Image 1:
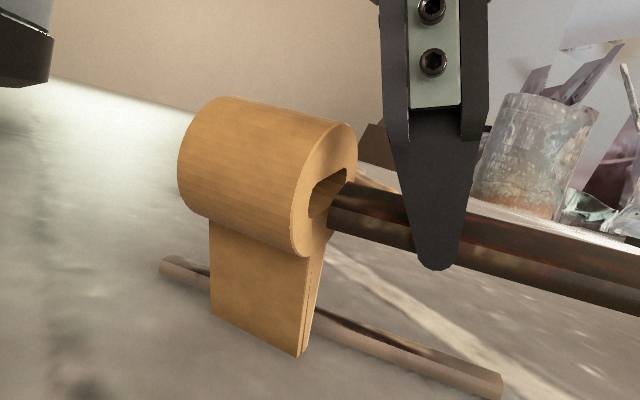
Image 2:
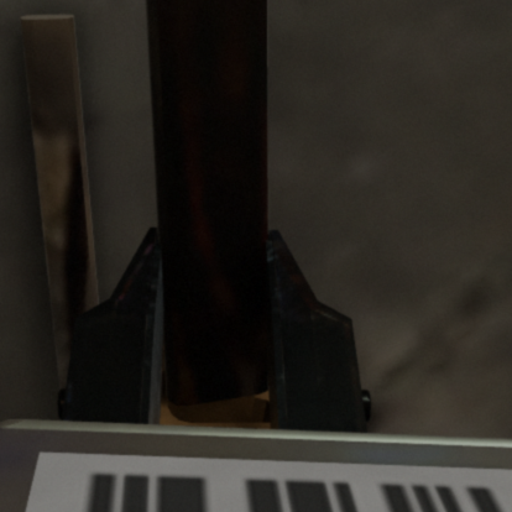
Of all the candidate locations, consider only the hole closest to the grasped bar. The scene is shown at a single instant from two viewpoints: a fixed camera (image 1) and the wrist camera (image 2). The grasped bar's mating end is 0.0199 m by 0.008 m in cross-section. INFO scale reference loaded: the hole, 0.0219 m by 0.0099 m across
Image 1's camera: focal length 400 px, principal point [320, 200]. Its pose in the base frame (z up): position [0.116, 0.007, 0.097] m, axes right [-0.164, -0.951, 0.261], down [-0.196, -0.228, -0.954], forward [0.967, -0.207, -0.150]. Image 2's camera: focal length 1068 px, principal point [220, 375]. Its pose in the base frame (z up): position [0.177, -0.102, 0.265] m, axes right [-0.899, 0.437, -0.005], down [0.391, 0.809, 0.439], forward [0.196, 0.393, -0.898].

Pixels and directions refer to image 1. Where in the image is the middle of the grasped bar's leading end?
[337, 203]
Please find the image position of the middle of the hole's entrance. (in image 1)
[328, 192]
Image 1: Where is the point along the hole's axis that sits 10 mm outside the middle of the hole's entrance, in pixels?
[363, 203]
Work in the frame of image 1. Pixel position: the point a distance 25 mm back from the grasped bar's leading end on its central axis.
[431, 228]
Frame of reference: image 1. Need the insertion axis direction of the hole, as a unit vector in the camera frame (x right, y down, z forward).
[-0.88, -0.30, 0.38]
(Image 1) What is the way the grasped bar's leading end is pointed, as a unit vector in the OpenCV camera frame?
[-0.94, -0.25, 0.22]
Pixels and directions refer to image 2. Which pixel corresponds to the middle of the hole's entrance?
[224, 409]
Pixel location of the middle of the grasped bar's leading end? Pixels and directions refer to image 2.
[217, 390]
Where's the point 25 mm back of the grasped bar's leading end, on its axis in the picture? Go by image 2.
[214, 270]
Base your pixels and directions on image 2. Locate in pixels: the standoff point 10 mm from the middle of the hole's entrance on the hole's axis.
[232, 363]
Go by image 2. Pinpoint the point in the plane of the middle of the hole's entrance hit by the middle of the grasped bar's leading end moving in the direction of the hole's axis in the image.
[215, 403]
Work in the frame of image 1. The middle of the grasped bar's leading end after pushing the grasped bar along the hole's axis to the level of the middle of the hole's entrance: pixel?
[328, 200]
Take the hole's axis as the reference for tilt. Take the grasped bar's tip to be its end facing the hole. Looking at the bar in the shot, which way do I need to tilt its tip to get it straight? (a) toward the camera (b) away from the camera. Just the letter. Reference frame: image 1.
b
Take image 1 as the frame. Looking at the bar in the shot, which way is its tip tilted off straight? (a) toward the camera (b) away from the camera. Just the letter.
a
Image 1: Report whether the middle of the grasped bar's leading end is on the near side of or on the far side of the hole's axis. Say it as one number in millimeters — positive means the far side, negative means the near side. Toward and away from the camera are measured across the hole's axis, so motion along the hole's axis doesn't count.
2.0
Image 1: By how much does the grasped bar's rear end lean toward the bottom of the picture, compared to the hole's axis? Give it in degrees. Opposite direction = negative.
-3
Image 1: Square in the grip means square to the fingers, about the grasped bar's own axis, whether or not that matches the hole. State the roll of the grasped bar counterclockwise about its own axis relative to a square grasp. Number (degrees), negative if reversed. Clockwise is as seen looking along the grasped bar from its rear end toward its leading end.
17
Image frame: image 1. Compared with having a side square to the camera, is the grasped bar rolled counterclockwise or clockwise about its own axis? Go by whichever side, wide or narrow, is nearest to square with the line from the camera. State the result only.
Counterclockwise
